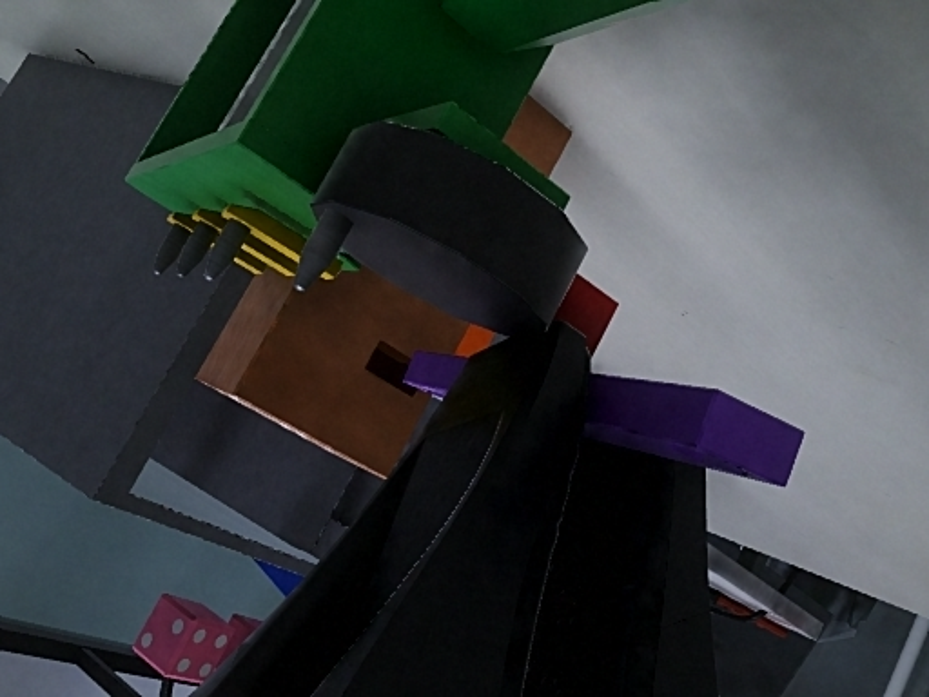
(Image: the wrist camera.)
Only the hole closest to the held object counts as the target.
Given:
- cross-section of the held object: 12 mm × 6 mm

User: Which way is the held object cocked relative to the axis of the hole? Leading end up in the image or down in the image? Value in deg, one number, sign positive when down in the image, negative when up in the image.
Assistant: 1
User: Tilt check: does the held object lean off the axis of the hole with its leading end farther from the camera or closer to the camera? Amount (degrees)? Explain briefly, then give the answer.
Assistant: Leading end at (437,378)
50 mm back along its center line: (576,405)
If it were straight, that would be at (612,422)
The difference has a component of 37.7 px closer to the camera
At about 6.04 px/mm, that's 37.7 / 6.04 = 6.2 mm
Its back end leans asin(6.2 / 50) = 7° that way, so its leading end points farther from the camera
Answer: farther, 7°
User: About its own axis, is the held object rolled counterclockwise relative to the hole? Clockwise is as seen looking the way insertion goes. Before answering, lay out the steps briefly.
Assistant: Across its leading end, its midline runs from (431,394) to (444,362)
Matched to the hole, that would run from (429,393) to (445,363)
So it's rolled about 7° counterclockwise
Answer: yes
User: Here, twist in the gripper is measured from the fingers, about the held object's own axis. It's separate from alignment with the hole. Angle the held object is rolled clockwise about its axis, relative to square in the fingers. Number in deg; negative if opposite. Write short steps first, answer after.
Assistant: Across its leading end, its midline runs from (431,394) to (444,362)
Square in the fingers, that would run from (429,393) to (445,363)
So it's rolled about 8° counterclockwise
Answer: -8
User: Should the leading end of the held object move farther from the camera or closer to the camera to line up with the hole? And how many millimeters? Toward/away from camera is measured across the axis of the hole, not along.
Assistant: farther, 4.0 mm
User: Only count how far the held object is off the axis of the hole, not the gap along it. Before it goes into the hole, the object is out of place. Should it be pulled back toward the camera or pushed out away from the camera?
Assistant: Pushed out
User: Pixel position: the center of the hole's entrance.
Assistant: (396,368)
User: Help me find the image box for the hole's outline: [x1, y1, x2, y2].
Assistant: [364, 339, 428, 397]
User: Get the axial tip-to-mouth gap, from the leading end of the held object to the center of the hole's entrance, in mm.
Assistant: 25.1 mm
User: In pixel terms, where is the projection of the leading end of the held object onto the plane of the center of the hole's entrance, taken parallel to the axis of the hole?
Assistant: (379,363)
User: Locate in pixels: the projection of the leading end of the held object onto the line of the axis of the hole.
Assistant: (456,384)
